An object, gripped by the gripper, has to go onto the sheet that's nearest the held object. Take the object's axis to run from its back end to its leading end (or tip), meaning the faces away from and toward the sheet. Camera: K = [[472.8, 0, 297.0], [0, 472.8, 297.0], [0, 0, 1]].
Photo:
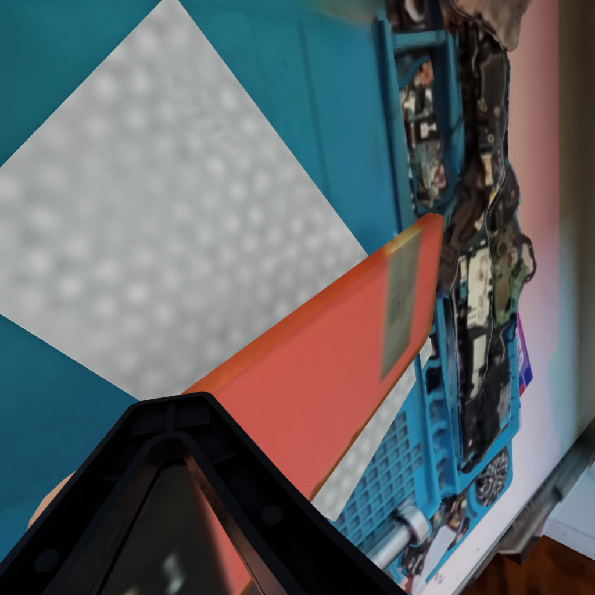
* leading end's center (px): [325, 377]
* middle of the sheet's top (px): [277, 319]
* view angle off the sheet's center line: 39.6°
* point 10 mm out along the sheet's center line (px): [295, 324]
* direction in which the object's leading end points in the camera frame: [-0.82, -0.28, 0.49]
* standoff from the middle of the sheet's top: 31.0 mm
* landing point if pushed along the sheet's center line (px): [263, 352]

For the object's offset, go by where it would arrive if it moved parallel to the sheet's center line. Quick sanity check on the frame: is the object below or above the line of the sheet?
Below

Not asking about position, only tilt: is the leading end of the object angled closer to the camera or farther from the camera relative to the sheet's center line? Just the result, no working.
closer

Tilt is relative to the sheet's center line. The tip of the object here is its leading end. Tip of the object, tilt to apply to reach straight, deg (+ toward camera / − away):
-19.4°

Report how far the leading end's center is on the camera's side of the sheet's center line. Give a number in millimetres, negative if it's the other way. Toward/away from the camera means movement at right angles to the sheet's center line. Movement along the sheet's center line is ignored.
0.8

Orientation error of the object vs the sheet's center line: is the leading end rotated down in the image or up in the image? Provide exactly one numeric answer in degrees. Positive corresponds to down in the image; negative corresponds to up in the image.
-1.8

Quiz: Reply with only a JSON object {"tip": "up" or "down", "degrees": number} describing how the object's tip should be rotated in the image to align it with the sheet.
{"tip": "down", "degrees": 1.8}
